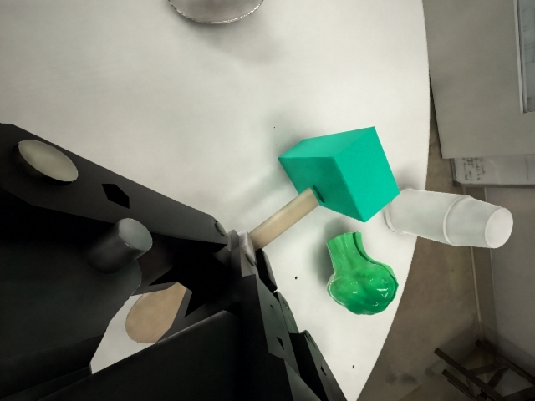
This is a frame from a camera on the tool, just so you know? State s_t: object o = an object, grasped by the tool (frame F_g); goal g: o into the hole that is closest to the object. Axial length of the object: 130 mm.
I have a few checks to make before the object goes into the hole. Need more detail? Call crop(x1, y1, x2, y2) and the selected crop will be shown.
crop(260, 160, 360, 260)
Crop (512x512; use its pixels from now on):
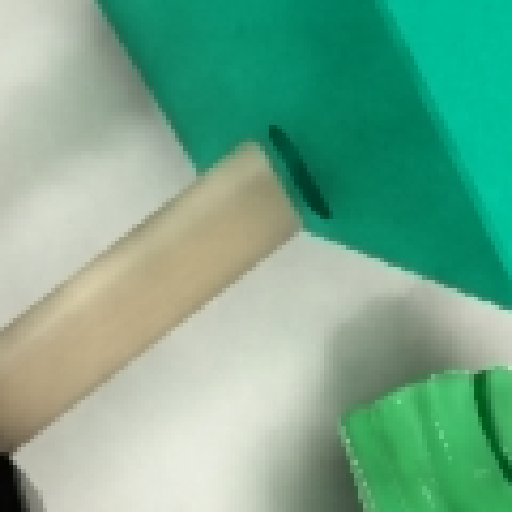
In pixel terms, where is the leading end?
(279, 182)
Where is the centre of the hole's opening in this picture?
(299, 173)
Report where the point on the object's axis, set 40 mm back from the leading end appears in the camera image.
(24, 381)
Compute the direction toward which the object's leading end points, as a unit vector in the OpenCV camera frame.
[0.79, -0.59, 0.15]
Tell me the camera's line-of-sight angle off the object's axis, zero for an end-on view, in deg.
71 degrees
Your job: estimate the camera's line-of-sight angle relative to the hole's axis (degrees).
70 degrees
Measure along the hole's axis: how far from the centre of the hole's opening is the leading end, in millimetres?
2.7 mm
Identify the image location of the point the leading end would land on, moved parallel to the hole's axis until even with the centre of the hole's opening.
(295, 170)
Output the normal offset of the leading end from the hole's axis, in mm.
0.7 mm
